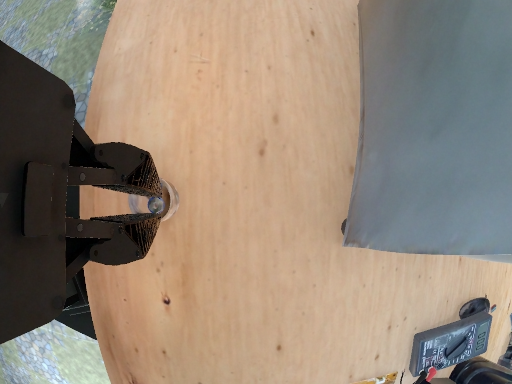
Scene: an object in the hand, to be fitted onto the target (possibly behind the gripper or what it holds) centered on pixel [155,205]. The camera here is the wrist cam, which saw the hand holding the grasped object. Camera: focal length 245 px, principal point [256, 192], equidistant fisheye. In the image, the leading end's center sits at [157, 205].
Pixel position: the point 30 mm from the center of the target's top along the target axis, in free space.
[142, 204]

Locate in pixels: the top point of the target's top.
[155, 196]

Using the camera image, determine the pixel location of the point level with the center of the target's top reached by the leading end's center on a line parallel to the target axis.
[163, 205]

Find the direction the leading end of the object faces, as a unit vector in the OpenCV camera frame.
[-0.07, 0.06, 1.00]

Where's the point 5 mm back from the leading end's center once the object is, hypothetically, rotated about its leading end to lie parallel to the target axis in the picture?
[155, 205]

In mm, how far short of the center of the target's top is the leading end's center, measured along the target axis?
Can't tell exactly at this size: about 9 to 33 mm. A closer look would settle it.

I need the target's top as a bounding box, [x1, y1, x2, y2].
[147, 196, 163, 213]

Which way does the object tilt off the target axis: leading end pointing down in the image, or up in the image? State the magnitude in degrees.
Can't tell exactly from this view: probably between 34° up and 9° down. A closer look or another angle would help.

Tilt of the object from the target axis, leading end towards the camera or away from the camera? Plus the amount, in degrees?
Hard to tell from this view: somewhere between 29° towards and 18° away. I'd look again from closer, or from another side.

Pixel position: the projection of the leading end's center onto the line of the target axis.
[148, 204]

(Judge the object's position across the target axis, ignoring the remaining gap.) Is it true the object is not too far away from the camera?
Yes

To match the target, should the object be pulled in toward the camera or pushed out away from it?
Pushed out
